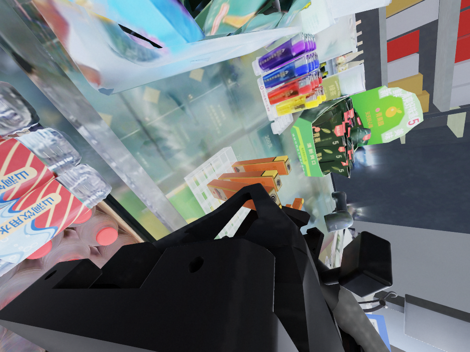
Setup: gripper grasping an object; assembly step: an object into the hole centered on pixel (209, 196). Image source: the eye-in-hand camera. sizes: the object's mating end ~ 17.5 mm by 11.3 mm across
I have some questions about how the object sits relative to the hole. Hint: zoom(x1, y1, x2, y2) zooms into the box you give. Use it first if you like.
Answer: zoom(170, 140, 270, 240)
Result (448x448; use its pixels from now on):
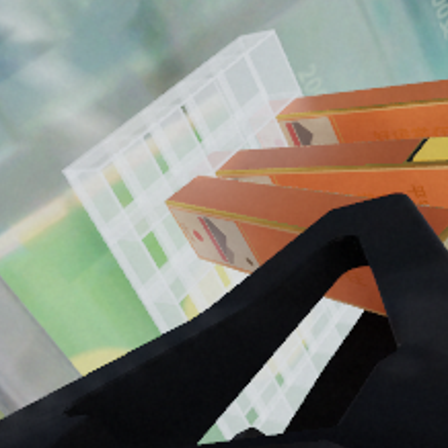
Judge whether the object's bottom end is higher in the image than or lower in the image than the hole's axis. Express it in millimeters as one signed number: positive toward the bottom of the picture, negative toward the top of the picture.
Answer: -9
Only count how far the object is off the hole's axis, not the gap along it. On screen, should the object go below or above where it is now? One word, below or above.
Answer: below
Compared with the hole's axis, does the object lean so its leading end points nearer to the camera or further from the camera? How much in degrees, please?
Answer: 11° further
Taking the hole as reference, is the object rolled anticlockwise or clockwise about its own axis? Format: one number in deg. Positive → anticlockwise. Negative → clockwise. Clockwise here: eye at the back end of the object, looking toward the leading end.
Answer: 1
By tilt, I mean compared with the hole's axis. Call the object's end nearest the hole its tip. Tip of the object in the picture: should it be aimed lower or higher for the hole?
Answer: lower
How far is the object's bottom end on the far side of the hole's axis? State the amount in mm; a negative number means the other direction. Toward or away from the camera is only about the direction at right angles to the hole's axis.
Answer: 1
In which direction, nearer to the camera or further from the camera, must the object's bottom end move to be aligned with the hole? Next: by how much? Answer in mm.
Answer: 1 mm nearer
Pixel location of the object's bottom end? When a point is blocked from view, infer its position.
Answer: (198, 216)
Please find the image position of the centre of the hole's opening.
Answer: (177, 253)
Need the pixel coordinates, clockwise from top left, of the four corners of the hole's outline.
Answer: (141, 239), (178, 206), (210, 266), (177, 300)
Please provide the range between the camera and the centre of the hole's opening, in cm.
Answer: 18.6 cm
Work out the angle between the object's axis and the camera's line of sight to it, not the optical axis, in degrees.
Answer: 31
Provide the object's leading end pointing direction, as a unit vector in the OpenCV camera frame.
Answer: [-0.60, -0.05, 0.80]
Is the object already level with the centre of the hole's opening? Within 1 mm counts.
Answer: No
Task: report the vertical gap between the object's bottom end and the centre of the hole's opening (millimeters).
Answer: 6
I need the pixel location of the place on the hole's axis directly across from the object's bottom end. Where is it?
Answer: (194, 254)
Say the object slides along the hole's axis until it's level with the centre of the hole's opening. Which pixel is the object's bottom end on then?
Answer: (182, 216)
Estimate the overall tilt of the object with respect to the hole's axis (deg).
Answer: 13
